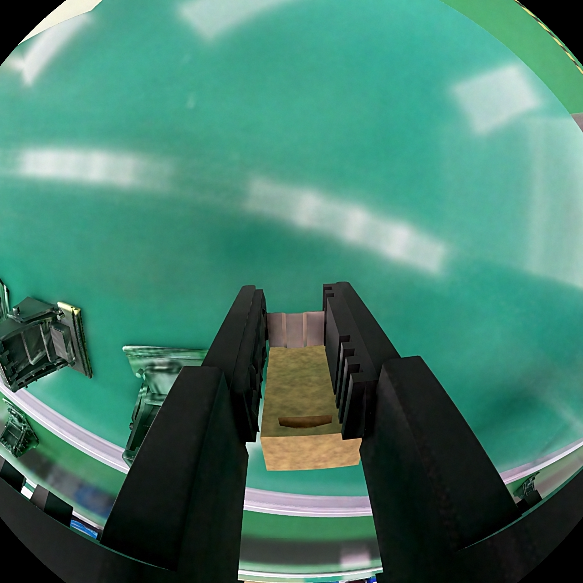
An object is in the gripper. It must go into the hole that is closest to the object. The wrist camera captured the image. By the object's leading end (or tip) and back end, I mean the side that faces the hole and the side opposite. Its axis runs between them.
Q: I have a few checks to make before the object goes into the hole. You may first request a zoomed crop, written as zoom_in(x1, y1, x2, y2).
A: zoom_in(210, 270, 400, 460)
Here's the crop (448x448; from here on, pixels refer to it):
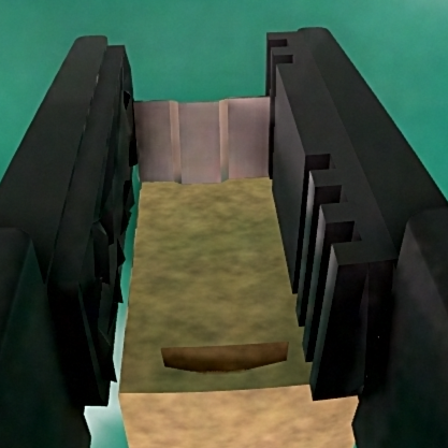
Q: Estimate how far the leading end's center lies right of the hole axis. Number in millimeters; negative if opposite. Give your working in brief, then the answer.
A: Leading end at (207, 177), hole at (225, 358)
Gap along the axis ≈ 33.1 mm
Pushed straight in, it lands at (212, 359)
Its miss has a component of 12.9 px left
Scale that way ≈ 6.67 px/mm
Offset = 12.9 / 6.67 = 1.9 mm
Answer: -1.9
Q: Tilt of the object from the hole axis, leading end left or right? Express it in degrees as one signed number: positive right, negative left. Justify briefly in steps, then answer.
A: Leading end at (207, 177)
10 mm back along its center line: (204, 99)
If it were straight, that would be at (204, 102)
The difference has a component of 0.1 px left
At about 8.85 px/mm, that's 0.1 / 8.85 = 0.0 mm
Its back end leans asin(0.0 / 10) = 0° that way
Answer: 0
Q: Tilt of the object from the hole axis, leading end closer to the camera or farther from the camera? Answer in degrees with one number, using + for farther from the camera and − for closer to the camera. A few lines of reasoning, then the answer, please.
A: Leading end at (207, 177)
10 mm back along its center line: (204, 99)
If it were straight, that would be at (204, 102)
The difference has a component of 3.2 px farther from the camera
At about 3.66 px/mm, that's 3.2 / 3.66 = 0.9 mm
Its back end leans asin(0.9 / 10) = 5° that way, so its leading end points closer to the camera
Answer: -5
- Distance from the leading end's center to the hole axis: 1.9 mm
